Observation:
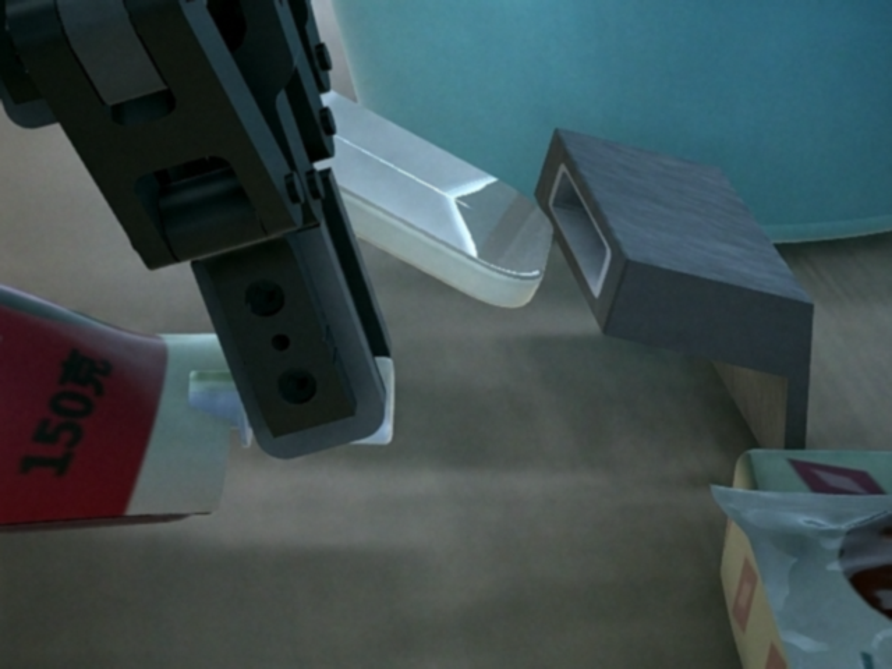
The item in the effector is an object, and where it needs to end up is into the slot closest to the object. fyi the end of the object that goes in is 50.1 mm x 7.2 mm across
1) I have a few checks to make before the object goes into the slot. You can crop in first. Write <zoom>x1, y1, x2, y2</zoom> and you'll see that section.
<zoom>360, 50, 700, 390</zoom>
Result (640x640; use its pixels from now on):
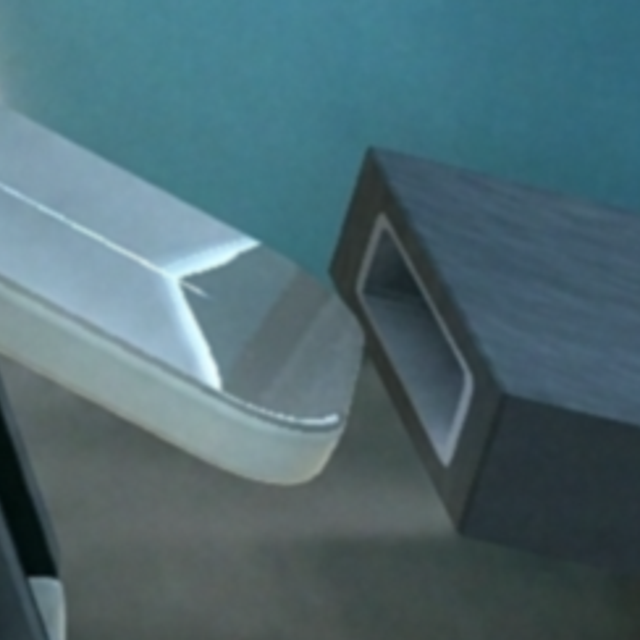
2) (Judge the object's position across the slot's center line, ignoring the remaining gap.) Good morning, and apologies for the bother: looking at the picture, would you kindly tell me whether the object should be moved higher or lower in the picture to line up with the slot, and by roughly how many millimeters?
Higher, by 9.1 mm
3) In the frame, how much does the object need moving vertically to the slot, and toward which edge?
9.1 mm, toward the top edge
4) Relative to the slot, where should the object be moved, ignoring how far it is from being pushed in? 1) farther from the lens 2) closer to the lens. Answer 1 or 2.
1
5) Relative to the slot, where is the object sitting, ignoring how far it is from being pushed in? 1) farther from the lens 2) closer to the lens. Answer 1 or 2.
2
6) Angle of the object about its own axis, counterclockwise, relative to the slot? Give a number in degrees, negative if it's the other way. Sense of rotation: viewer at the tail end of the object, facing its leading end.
-5
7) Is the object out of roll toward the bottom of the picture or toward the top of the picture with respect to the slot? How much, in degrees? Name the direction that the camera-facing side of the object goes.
down, 5 degrees
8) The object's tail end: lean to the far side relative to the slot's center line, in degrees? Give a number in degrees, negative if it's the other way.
+9
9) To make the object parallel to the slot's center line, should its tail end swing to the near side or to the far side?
near side
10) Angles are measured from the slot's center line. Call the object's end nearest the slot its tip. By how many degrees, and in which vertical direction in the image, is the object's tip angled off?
15° down
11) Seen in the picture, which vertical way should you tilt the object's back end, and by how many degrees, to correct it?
Down, 15°
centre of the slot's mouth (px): [412, 333]
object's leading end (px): [344, 405]
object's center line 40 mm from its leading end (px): [10, 226]
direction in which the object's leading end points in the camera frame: [0.88, 0.47, 0.08]
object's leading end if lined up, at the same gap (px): [345, 317]
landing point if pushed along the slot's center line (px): [412, 421]
